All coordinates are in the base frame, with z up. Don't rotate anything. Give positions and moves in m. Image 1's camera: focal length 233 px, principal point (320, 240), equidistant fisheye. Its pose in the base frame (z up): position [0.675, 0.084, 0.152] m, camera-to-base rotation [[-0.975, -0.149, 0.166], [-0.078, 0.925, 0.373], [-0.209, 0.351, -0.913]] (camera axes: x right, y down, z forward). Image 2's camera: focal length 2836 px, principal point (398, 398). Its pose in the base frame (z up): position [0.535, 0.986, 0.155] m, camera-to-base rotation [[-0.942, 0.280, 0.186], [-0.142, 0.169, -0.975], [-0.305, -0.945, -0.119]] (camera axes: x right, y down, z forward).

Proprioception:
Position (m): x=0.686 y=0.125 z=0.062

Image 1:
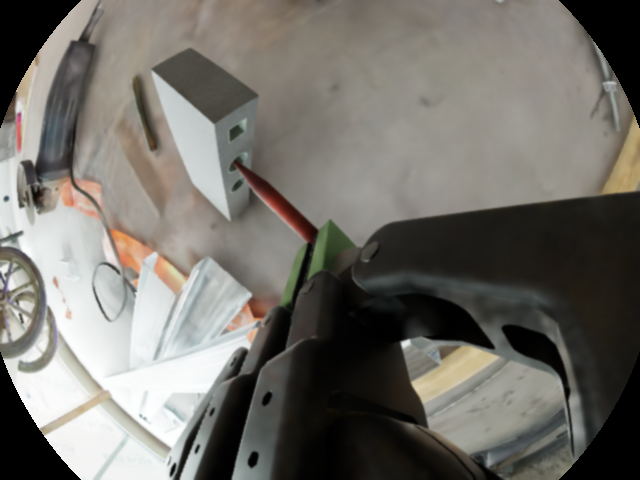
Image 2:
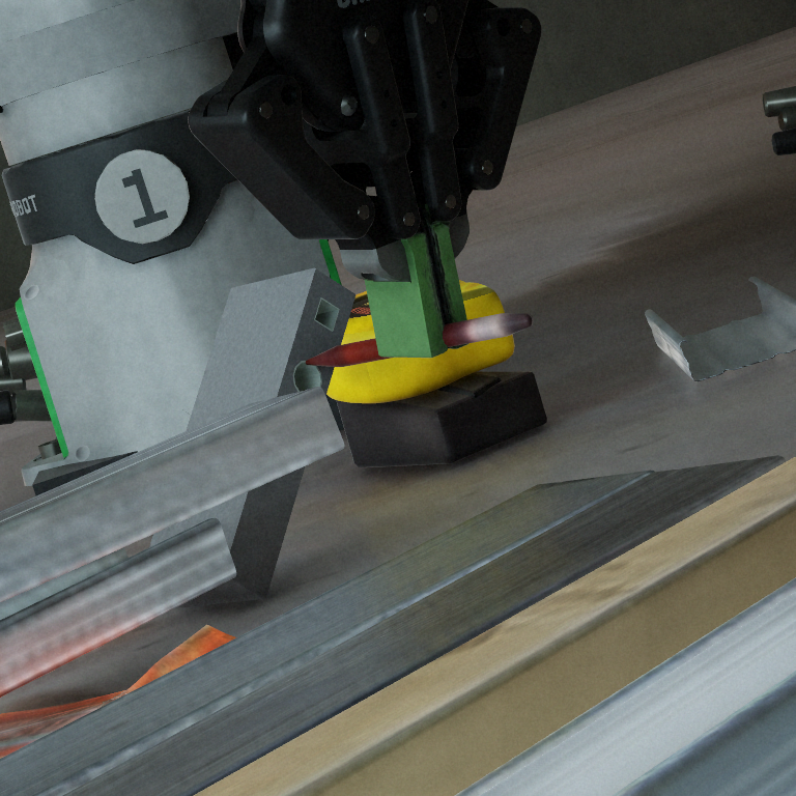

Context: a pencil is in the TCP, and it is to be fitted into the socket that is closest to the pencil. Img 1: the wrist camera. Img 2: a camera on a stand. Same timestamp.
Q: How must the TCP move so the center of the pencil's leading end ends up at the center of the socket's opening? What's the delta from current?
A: x=0.001 y=0.001 z=-0.005
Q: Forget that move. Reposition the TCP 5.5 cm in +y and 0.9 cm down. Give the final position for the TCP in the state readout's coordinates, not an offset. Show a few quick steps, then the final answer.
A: Now at x=0.686 y=0.125 z=0.062
Move by x=0.000 y=0.055 z=-0.009
x: 0.686 + 0.000 = 0.686
y: 0.125 + 0.055 = 0.180
z: 0.062 - 0.009 = 0.053
So: x=0.686 y=0.180 z=0.053
